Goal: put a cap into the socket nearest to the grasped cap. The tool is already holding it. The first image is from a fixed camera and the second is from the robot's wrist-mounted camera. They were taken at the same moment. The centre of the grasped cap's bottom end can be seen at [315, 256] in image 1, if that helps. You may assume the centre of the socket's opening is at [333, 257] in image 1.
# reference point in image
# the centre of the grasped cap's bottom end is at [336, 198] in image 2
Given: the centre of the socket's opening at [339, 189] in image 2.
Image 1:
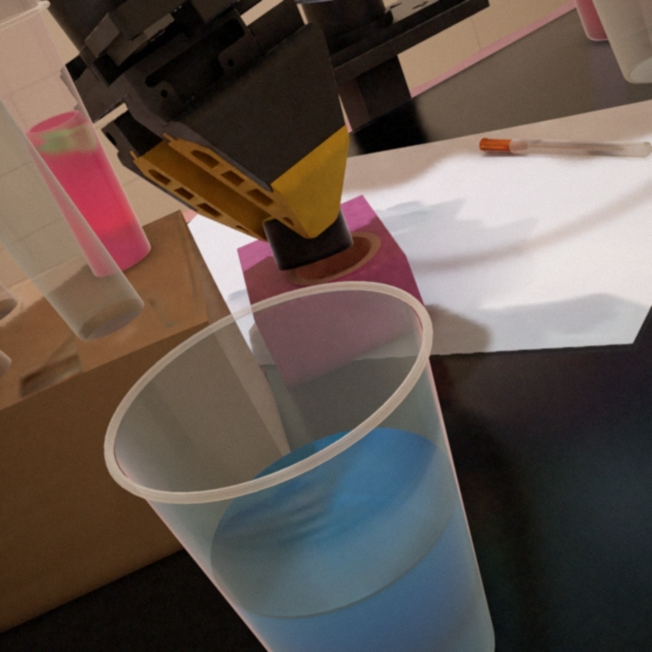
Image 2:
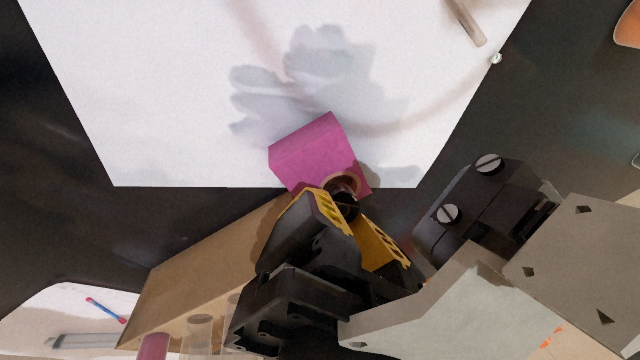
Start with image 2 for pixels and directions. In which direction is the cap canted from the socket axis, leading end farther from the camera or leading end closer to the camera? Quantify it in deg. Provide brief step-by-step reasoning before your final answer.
Leading end at [336, 198]
10 mm back along its center line: [338, 204]
If it were straight, that would be at [339, 206]
The difference has a component of 2.2 px closer to the camera
At about 0.81 px/mm, that's 2.2 / 0.81 = 2.7 mm
Its back end leans asin(2.7 / 10) = 16° that way, so its leading end points farther from the camera
Final answer: 16° farther
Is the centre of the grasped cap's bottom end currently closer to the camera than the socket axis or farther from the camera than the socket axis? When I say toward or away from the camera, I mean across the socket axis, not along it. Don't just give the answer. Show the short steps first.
Image 2: leading end at [336, 198], socket at [339, 189]
Image 1: leading end at [315, 256], socket at [333, 257]
Let g be the gap along the axis, d the offset away from image 2's camera, and s the offset to the right in image 2
s ≈ -5.6 mm
In image 2 it looks 6.0 mm out along the axis: 0.7 g + 0.72 d + 0.02 s = 6.0
In image 1 it looks 2.9 mm out along the axis: 0.92 g - 0.39 d - 0.04 s = 2.9
Solving: g = 4.6 mm, d = 4.0 mm
Final answer: farther
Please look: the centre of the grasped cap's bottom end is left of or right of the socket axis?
left
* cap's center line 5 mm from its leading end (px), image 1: [311, 244]
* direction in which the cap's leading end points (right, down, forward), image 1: [0.33, 0.92, 0.19]
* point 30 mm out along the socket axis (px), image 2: [350, 215]
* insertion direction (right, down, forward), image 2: [-0.20, -0.61, 0.77]
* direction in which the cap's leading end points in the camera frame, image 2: [-0.13, -0.38, 0.91]
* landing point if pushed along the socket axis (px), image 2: [335, 195]
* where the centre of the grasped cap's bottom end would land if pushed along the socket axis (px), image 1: [320, 266]
